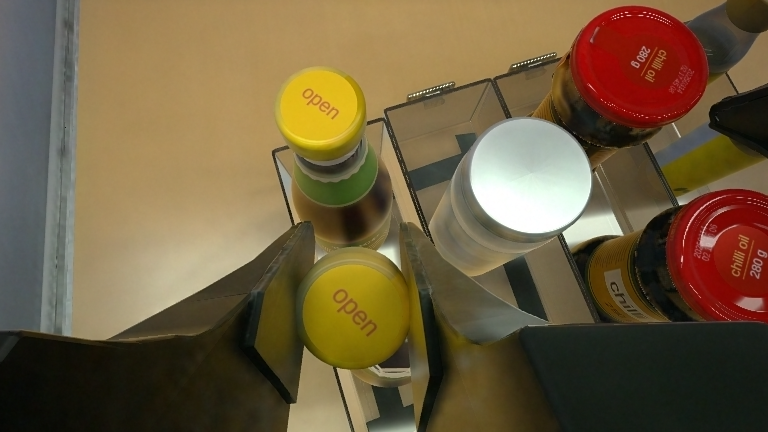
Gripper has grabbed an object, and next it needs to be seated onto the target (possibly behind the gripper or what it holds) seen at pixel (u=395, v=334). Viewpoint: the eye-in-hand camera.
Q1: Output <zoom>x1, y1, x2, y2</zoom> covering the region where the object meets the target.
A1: <zoom>210, 132, 510, 432</zoom>
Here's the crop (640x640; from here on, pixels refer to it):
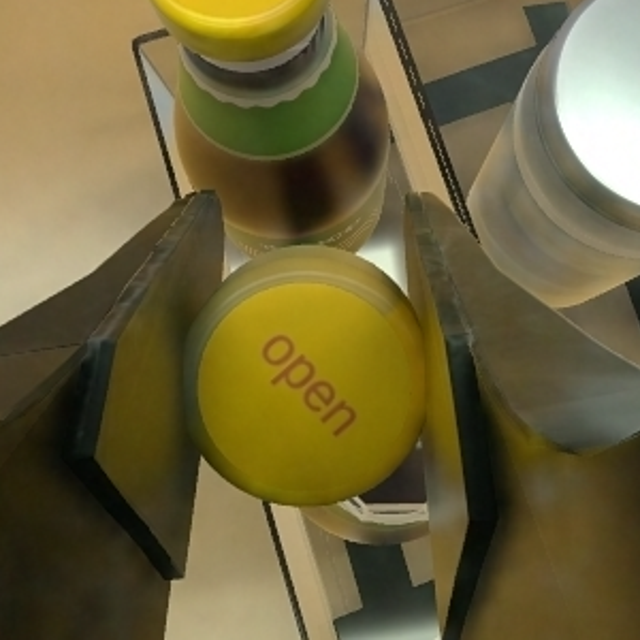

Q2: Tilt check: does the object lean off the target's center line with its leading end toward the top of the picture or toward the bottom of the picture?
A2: Up

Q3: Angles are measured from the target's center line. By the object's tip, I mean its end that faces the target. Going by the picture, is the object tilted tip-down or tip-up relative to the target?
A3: tip-up

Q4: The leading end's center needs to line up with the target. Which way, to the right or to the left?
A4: Right

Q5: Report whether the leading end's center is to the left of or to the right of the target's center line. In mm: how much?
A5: Left, 13 mm

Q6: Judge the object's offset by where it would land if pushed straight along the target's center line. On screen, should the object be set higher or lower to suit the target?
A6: lower

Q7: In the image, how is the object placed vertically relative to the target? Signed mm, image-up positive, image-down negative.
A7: +10 mm

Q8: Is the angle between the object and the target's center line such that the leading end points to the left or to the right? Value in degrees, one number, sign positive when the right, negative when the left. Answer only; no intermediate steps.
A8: -1
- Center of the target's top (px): (396,431)
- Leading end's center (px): (309,360)
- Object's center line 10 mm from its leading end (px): (305,380)
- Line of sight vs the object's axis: 16°
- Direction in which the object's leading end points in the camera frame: [-0.02, -0.08, 1.00]

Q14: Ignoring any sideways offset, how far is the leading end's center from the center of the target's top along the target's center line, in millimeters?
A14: Unclear when looking along the axis: roughly 0 to 12 mm. A side view would settle it.
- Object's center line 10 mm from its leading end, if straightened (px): (305,356)
